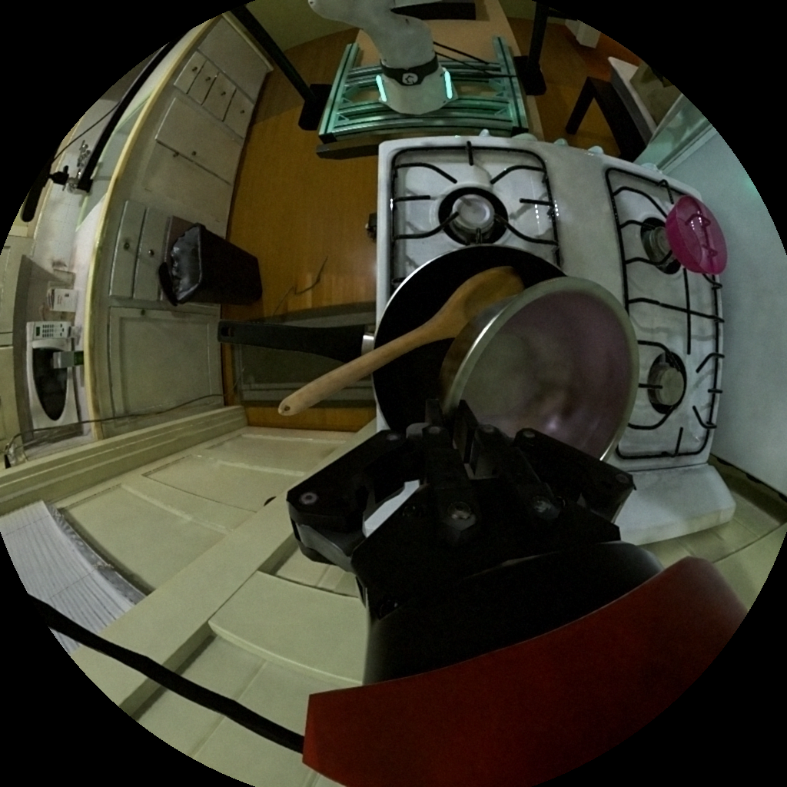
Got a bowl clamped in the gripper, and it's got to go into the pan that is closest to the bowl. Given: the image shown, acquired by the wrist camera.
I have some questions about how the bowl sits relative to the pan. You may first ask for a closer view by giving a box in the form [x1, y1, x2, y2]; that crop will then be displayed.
[310, 130, 730, 550]
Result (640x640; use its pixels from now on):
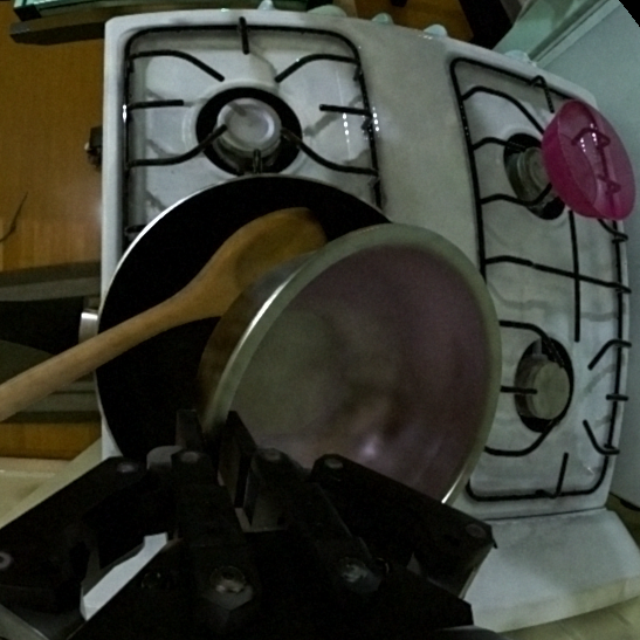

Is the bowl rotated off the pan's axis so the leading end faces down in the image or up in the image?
up

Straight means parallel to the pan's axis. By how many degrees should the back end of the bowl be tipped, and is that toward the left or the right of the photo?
22°, toward the left.

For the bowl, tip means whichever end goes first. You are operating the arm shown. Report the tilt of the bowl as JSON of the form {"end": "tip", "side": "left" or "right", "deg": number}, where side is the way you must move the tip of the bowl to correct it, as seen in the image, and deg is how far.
{"end": "tip", "side": "right", "deg": 22}

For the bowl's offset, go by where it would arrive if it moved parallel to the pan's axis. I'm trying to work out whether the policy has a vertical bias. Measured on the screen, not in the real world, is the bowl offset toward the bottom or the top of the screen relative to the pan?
Bottom

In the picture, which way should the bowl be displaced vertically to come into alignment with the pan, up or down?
Up
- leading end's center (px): [289, 374]
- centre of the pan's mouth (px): [285, 363]
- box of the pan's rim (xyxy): [97, 177, 452, 540]
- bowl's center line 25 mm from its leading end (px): [312, 387]
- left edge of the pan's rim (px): [97, 359]
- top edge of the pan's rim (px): [282, 177]
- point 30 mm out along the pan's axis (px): [292, 367]
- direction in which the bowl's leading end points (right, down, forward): [-0.18, -0.35, 0.92]
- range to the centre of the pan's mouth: 30.1 cm
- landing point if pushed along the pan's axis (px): [281, 369]
